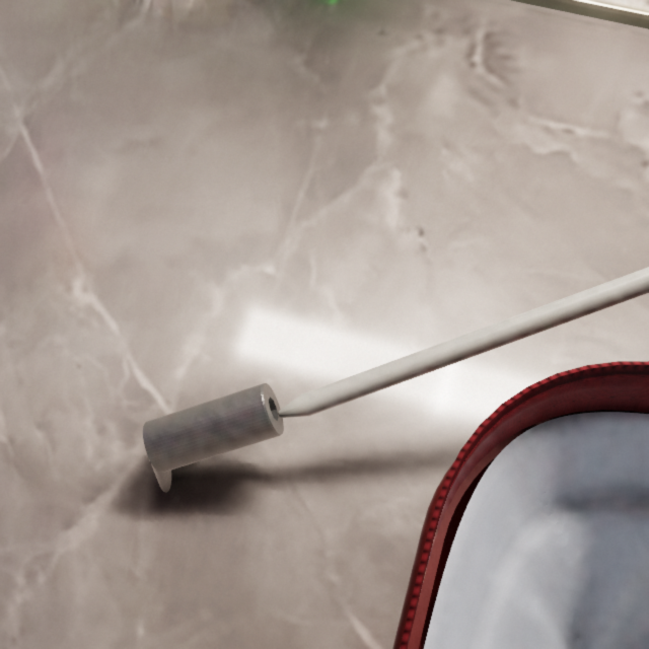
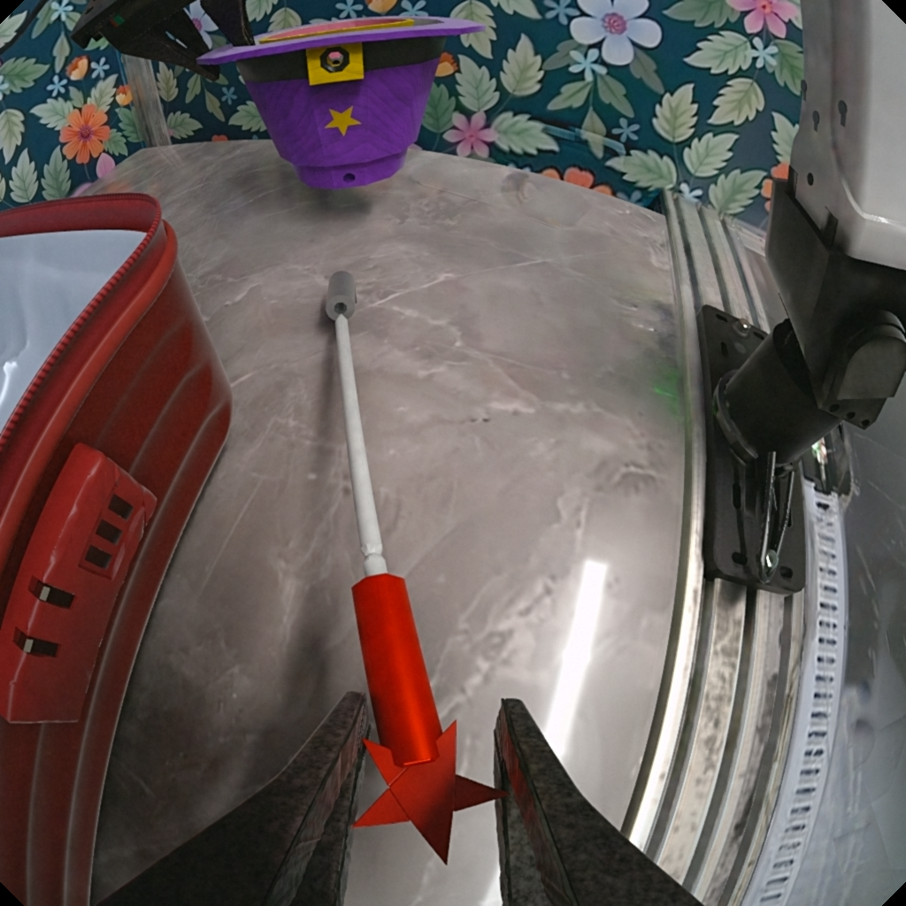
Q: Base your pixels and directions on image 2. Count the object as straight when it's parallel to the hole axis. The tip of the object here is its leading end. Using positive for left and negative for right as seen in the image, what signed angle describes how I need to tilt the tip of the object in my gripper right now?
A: -3°
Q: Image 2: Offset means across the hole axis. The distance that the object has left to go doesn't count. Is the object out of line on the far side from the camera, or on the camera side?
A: On the far side from the camera, 4 mm.
